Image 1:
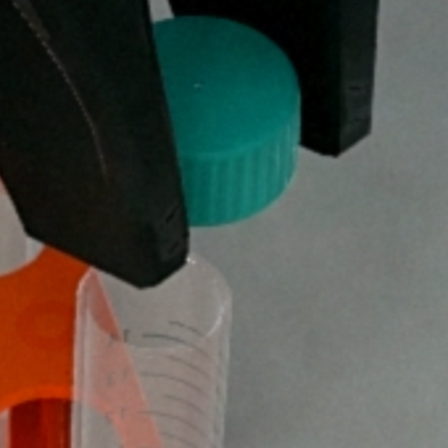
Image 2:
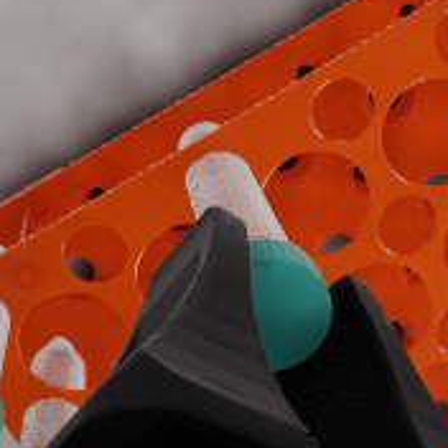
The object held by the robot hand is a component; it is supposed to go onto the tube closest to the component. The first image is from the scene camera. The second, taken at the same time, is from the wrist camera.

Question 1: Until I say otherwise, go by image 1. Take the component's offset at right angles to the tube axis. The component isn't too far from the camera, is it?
Yes, it is.
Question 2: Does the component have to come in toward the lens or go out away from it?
in
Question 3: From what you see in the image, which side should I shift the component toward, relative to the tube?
The left
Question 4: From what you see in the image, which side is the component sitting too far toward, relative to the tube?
The right
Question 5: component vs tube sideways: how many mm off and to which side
4 mm, right
